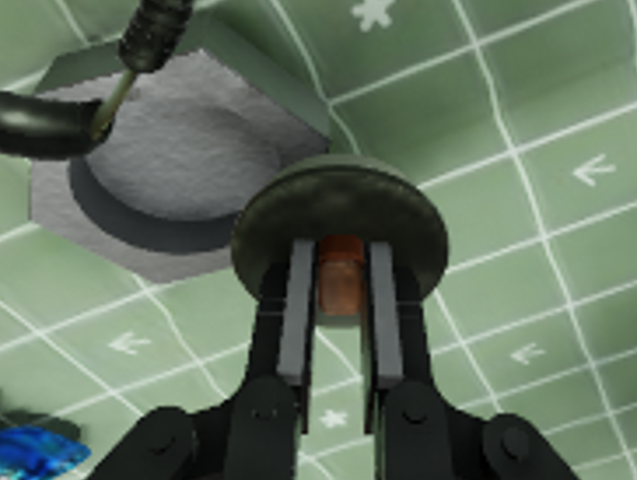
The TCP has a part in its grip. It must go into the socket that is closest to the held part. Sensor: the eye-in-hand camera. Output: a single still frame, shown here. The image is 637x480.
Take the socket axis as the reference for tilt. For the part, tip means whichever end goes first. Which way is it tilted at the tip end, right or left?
right

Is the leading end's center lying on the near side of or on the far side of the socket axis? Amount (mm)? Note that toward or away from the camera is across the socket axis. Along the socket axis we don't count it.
2.9 mm to the far side
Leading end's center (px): (340, 219)
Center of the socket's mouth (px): (178, 182)
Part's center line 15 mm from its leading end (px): (340, 261)
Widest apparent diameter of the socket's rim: 215 px
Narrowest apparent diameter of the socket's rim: 157 px
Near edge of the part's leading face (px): (351, 152)
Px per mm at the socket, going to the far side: 2.6
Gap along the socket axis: 10.4 mm
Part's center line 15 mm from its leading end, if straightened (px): (345, 261)
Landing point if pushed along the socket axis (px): (338, 193)
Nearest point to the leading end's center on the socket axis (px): (171, 208)
